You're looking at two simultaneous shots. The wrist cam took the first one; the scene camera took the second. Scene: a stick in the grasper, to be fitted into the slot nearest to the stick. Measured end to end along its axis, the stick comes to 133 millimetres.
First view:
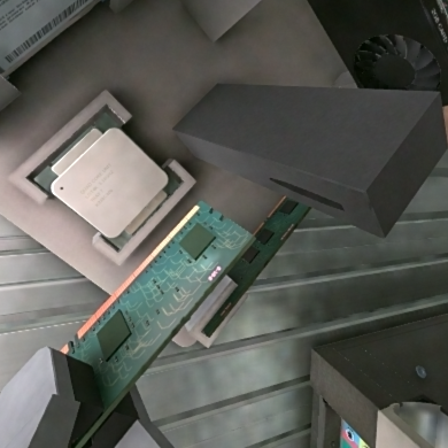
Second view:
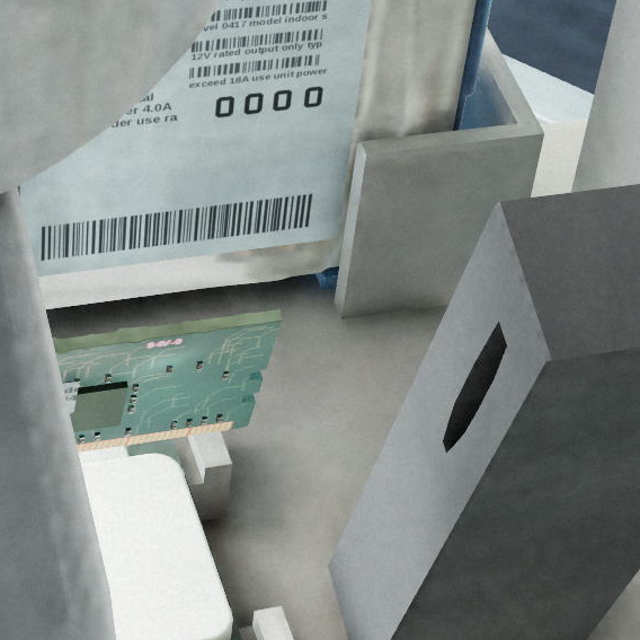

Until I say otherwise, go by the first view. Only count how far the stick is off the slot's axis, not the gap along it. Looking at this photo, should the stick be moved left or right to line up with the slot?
It should be moved right.
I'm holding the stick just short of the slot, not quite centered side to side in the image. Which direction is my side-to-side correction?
Rightward.
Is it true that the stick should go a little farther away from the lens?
Yes
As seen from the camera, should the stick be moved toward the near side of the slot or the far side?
far
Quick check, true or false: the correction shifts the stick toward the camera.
False
